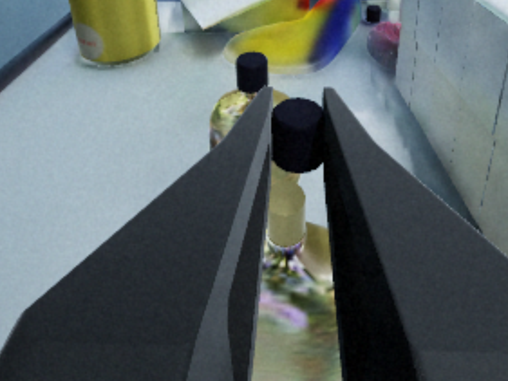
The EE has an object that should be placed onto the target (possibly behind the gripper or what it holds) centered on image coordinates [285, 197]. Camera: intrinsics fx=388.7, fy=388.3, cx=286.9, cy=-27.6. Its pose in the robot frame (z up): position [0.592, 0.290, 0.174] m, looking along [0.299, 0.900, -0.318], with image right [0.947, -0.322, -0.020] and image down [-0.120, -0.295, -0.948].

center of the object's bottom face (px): (298, 155)
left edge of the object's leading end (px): (271, 155)
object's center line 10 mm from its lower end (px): (298, 123)
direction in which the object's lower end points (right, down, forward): [0.00, 0.97, 0.24]
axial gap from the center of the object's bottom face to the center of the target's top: 12.7 mm
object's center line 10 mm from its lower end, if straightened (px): (297, 125)
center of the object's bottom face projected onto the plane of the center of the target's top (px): (298, 189)
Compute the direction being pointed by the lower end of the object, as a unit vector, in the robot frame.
[-0.04, -0.07, -1.00]
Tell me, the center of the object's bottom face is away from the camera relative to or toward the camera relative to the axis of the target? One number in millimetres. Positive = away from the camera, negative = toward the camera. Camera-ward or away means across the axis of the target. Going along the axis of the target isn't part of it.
+2.4
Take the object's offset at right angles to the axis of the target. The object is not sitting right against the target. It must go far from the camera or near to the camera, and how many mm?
Near to the camera, by 2.4 mm.
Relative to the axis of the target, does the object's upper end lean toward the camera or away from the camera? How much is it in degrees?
away, 4.5°
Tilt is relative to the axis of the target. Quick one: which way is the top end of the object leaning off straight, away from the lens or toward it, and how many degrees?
Away from the lens, 4.5°
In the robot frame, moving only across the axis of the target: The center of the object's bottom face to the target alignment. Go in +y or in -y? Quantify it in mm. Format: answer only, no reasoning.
-y, 1.0 mm
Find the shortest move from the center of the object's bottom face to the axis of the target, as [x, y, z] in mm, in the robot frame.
[-4.5, -1.0, 0.0]
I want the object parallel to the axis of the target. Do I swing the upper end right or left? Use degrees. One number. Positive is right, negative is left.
-1.1
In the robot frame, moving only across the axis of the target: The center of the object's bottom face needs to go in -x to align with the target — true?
yes
